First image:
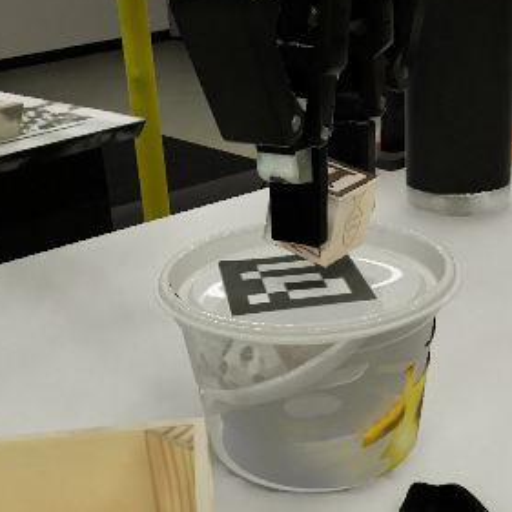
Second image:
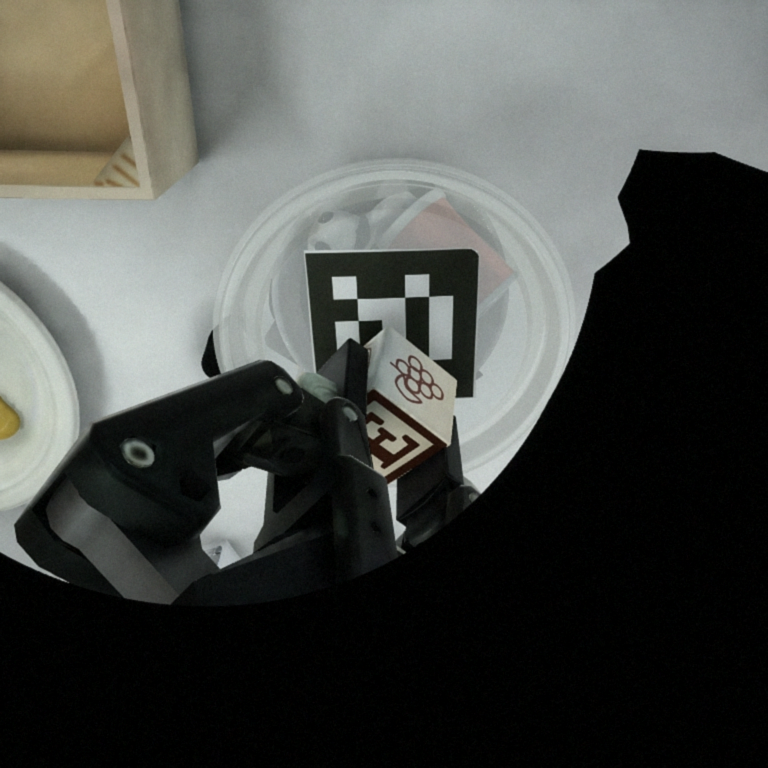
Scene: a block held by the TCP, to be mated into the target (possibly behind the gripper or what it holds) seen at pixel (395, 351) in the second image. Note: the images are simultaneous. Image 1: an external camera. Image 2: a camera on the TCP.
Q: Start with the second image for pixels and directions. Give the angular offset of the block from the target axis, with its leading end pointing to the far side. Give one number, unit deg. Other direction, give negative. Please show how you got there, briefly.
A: Leading end at [392, 376]
20 mm back along its center line: [383, 419]
If it were straight, that would be at [394, 409]
The difference has a component of 10.0 px to the far side
At about 2.84 px/mm, that's 10.0 / 2.84 = 3.5 mm
Its back end leans asin(3.5 / 20) = 10° that way, so its leading end points to the near side
Answer: -10

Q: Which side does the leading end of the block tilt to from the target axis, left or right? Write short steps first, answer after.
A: Leading end at [392, 376]
20 mm back along its center line: [383, 419]
If it were straight, that would be at [394, 409]
The difference has a component of 11.4 px left
At about 3.37 px/mm, that's 11.4 / 3.37 = 3.4 mm
Its back end leans asin(3.4 / 20) = 10° that way, so its leading end points right
Answer: Right

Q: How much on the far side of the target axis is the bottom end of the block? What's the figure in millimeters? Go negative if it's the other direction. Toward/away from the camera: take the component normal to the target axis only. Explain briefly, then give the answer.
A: The second image: leading end at [392, 376], target at [395, 351]
The first image: leading end at [313, 241], target at [303, 263]
Let g be the gap along the axis, d the offset away from the second image's camera, and s the offset to the right in the second image
s ≈ -1.1 mm
In the second image it looks 8.1 mm out along the axis: 0.45 g + 0.89 d + 0.01 s = 8.1
In the first image it looks 8.4 mm out along the axis: 0.93 g + 0.07 d + 0.36 s = 8.4
Solving: g = 9.1 mm, d = 4.5 mm
Answer: 4.5
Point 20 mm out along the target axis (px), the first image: [300, 216]
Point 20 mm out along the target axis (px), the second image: [396, 381]
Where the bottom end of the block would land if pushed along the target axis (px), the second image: [392, 363]
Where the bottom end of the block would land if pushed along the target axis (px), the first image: [314, 263]
